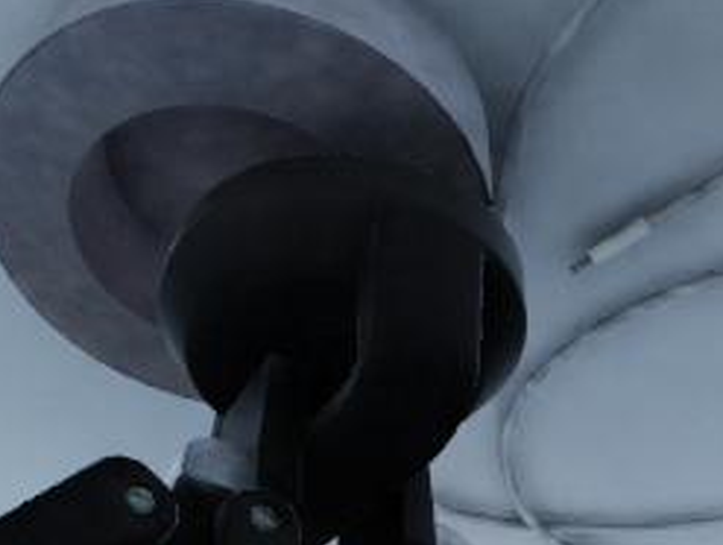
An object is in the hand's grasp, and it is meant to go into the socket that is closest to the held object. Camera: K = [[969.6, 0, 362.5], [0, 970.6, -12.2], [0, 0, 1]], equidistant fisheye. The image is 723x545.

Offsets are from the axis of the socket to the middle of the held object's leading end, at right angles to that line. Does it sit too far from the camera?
No.

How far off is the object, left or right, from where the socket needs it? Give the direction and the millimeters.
29 mm right

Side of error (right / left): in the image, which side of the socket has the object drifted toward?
Right

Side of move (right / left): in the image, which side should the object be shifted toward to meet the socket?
Left
